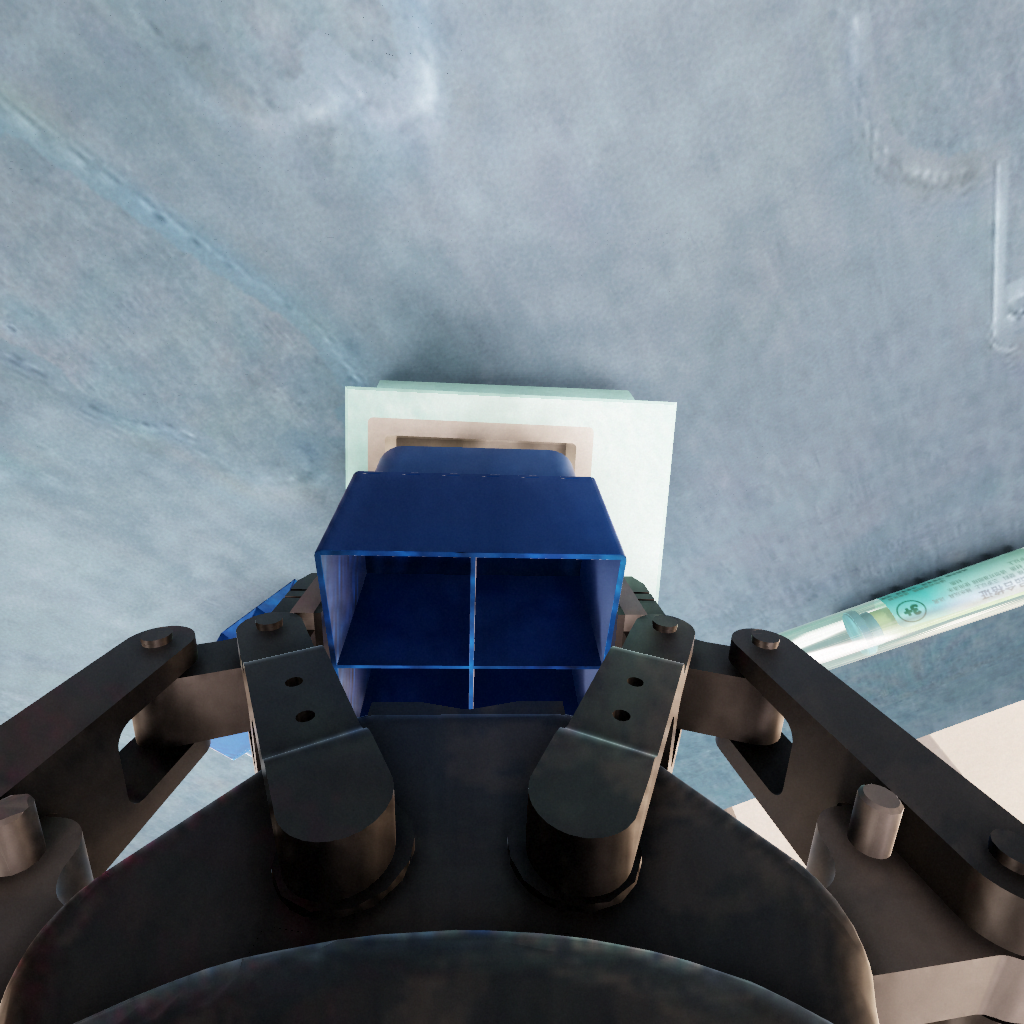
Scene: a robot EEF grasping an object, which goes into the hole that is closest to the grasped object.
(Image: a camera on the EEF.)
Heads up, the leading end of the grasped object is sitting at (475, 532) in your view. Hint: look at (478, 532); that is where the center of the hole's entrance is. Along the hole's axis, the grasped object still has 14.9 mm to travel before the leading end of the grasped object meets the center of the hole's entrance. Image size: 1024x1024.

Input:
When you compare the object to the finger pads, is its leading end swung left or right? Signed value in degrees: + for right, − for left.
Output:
0
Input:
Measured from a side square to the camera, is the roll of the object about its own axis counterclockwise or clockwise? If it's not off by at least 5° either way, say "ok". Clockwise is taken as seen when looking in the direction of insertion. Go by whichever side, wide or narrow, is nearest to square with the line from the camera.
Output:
ok
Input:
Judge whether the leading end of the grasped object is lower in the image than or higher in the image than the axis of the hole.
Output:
Higher
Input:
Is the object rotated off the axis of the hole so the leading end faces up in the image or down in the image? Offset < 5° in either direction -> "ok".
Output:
Up
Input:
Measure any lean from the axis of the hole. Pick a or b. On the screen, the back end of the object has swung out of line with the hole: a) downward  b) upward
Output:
a
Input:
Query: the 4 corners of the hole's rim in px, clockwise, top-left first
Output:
(384, 435), (576, 443), (564, 623), (383, 619)
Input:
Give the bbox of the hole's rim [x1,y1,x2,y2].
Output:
[383, 435, 576, 623]
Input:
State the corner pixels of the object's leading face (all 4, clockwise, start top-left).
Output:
(375, 444), (576, 450), (558, 606), (388, 604)
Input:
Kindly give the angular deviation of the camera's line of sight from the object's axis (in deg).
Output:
32°
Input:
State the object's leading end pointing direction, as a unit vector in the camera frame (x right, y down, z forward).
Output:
[-0.04, -0.49, 0.87]
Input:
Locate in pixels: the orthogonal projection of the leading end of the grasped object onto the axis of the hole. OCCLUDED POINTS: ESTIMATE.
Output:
(477, 542)
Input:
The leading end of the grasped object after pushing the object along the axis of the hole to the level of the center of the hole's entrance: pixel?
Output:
(476, 524)
